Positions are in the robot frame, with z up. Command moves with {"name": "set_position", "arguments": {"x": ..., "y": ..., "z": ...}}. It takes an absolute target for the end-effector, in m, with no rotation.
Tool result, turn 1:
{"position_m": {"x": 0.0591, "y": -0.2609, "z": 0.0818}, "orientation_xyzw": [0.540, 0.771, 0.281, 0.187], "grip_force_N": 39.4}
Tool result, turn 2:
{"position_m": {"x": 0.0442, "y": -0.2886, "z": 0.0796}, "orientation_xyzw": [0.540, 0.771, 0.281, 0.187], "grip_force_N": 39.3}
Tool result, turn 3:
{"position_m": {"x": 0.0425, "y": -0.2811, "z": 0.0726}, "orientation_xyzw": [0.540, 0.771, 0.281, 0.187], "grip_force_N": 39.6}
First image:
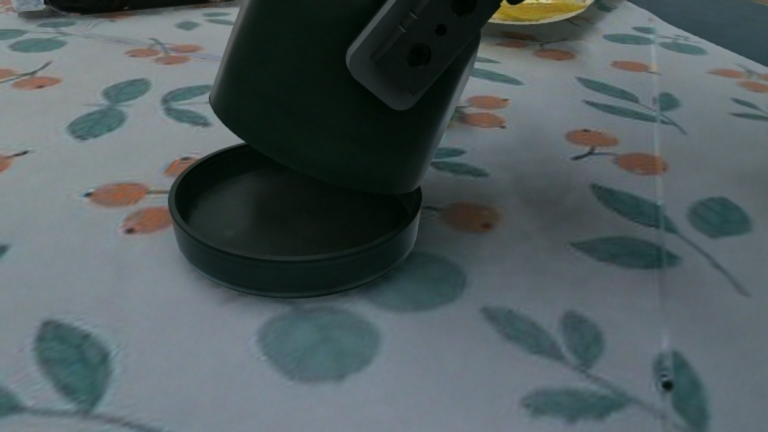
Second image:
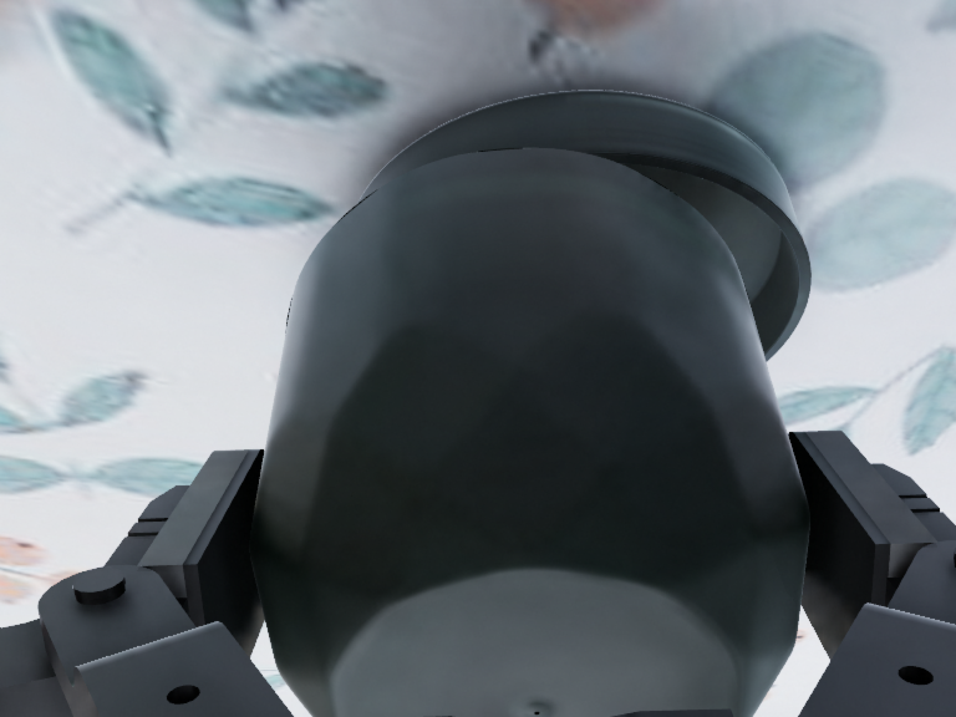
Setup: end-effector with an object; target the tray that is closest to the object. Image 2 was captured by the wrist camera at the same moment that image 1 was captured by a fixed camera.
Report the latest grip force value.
39.6 N

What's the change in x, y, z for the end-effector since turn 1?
{"x": -0.0166, "y": -0.0202, "z": -0.0092}

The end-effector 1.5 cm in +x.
{"name": "set_position", "arguments": {"x": 0.0575, "y": -0.2811, "z": 0.0726}}

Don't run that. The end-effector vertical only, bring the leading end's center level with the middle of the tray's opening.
{"name": "set_position", "arguments": {"x": 0.0425, "y": -0.2811, "z": 0.0577}}
